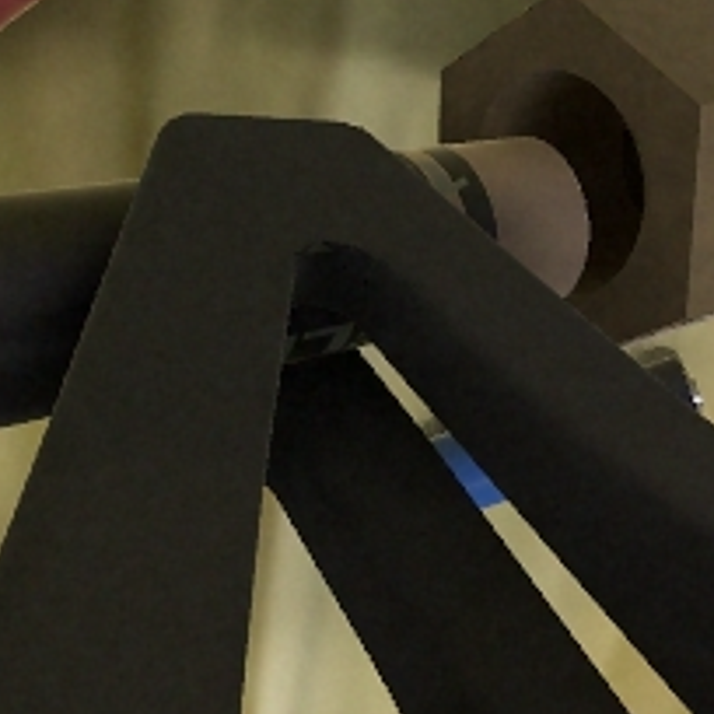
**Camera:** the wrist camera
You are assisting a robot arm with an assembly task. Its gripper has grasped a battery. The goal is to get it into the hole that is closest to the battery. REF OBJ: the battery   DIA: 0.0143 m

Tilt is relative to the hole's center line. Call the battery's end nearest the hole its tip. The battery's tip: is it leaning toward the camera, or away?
toward
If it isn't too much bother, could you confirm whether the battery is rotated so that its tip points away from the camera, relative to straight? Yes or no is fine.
No
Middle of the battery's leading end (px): (546, 218)
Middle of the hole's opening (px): (552, 184)
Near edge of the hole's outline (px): (642, 167)
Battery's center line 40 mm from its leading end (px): (77, 296)
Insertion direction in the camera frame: [0.70, -0.11, 0.71]
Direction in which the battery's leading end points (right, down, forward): [0.79, -0.11, 0.61]
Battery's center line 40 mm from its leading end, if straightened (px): (111, 302)
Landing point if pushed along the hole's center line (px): (556, 216)
